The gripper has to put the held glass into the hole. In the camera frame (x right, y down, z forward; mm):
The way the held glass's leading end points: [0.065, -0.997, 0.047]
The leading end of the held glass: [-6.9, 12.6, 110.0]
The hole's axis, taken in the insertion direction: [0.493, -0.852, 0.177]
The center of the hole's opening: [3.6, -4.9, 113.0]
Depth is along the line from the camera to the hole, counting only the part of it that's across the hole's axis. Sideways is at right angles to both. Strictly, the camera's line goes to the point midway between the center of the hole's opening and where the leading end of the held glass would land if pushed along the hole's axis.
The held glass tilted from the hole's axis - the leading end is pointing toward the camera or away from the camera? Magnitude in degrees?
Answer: toward, 7°
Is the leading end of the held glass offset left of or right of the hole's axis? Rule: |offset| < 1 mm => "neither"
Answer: neither
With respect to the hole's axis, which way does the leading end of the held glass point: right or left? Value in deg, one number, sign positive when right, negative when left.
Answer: -26
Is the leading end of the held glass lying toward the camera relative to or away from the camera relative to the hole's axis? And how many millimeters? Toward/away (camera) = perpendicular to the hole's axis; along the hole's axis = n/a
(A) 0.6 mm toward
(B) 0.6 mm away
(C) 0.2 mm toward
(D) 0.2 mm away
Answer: B
